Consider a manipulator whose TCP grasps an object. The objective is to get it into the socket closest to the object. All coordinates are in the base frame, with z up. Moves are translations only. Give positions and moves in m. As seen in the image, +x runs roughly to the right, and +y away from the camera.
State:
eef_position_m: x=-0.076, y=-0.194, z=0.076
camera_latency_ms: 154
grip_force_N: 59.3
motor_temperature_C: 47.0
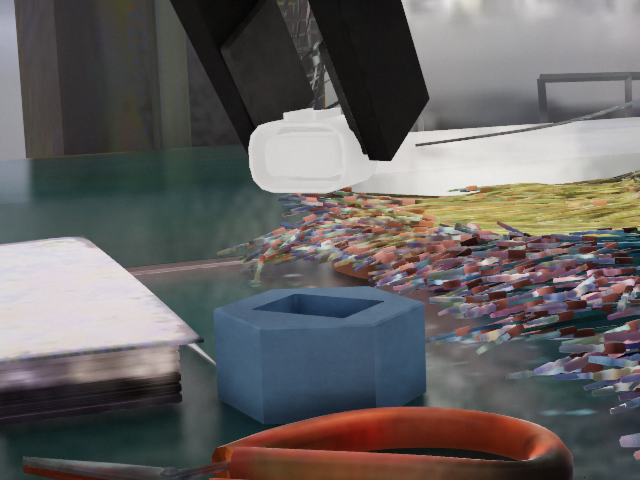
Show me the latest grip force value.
59.3 N
